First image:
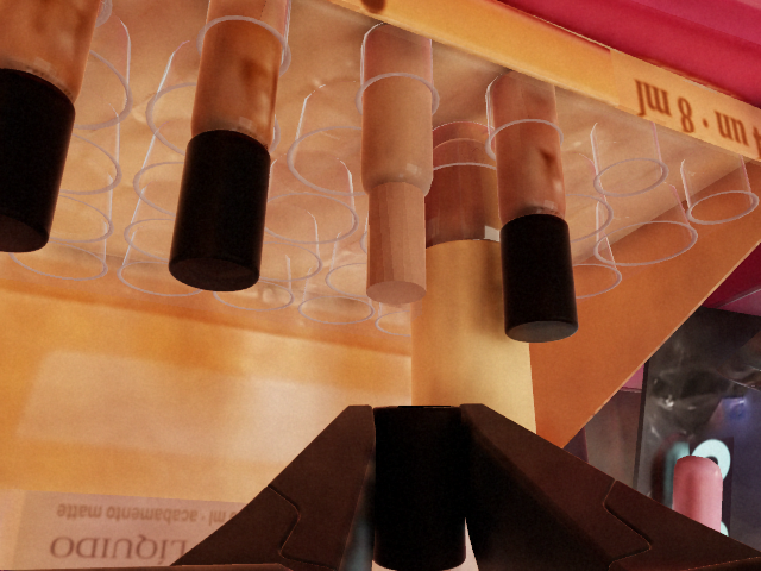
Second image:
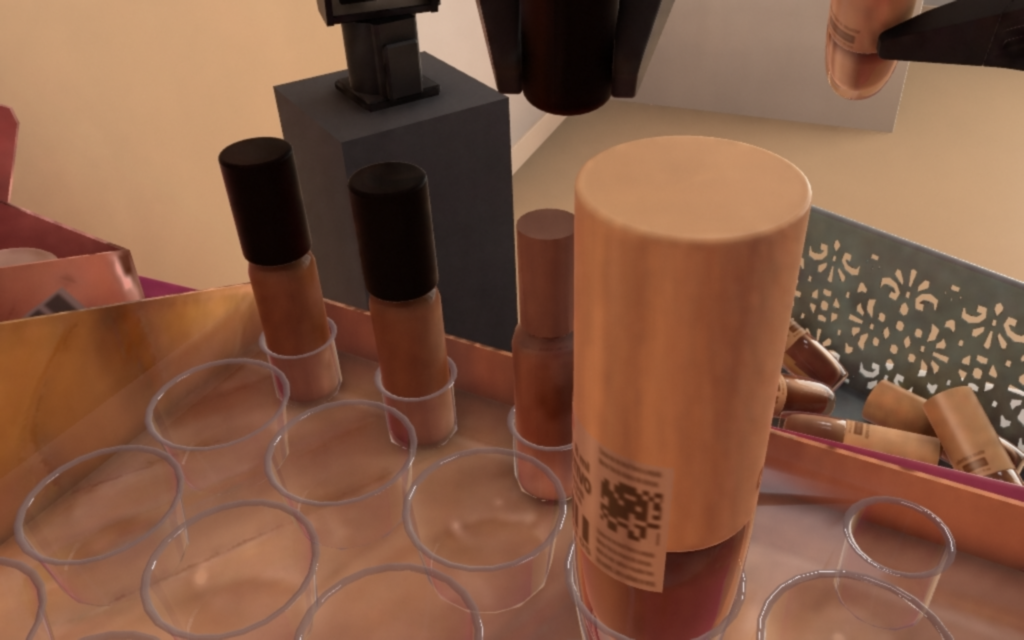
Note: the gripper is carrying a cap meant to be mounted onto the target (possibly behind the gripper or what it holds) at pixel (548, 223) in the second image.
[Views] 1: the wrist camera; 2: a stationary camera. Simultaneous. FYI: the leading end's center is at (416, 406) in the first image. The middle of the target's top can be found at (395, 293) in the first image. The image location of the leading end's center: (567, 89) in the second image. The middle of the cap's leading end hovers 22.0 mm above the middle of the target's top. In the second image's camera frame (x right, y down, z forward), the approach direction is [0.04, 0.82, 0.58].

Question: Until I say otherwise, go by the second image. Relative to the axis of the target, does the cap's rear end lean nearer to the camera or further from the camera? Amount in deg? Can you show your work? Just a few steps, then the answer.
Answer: If it were straight, the cap would be seen about 69° from end-on
It's seen about 55° from end-on
Its rear end leans 69 - 55 = 14° nearer to the camera, so its leading end points further from the camera
=> 14 degrees nearer
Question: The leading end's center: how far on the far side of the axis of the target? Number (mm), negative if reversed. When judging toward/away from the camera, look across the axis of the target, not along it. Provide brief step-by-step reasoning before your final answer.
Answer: The second image: leading end at (567, 89), target at (548, 223)
The first image: leading end at (416, 406), target at (395, 293)
Let g be the gap along the axis, d the offset away from the second image's camera, and s the offset to the right in the second image
s ≈ 3.4 mm
In the second image it looks 21.4 mm out along the axis: 0.87 g + 0.49 d - 0.01 s = 21.4
In the first image it looks 18.5 mm out along the axis: 0.92 g - 0.39 d = 18.5
Solving: g = 22.1 mm, d = 4.6 mm
=> 4.6
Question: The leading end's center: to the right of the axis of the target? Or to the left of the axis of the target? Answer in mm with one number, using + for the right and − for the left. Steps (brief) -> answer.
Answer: Leading end at (567, 89), target at (548, 223)
Gap along the axis ≈ 22.0 mm
Pushed straight on, it lands at (567, 210)
Its miss has a component of 19.6 px to the right
Scale that way ≈ 5.75 px/mm
Offset = 19.6 / 5.75 = 3.4 mm
=> 3.4
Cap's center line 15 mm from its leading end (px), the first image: (418, 502)
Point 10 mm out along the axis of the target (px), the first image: (395, 345)
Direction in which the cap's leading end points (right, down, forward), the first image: [-0.01, -0.99, 0.16]
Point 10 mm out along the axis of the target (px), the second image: (547, 170)
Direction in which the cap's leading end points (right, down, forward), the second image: [0.03, 0.64, 0.77]
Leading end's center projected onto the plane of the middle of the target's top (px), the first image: (415, 283)
